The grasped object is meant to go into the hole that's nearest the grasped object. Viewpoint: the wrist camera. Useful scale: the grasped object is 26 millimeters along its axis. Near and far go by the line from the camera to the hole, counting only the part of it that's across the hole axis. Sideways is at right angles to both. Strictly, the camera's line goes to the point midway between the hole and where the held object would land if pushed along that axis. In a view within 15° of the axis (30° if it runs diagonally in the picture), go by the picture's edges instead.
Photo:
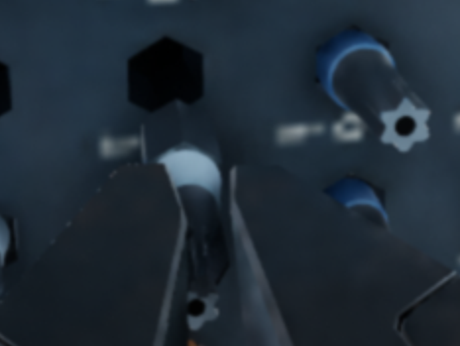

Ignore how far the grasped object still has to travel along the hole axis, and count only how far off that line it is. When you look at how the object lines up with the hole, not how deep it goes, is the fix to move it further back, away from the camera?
No
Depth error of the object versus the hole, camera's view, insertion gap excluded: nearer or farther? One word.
farther
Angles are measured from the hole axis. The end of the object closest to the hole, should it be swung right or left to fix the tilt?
It should be swung left.
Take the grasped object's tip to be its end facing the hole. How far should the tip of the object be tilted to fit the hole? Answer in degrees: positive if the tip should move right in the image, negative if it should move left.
-6°
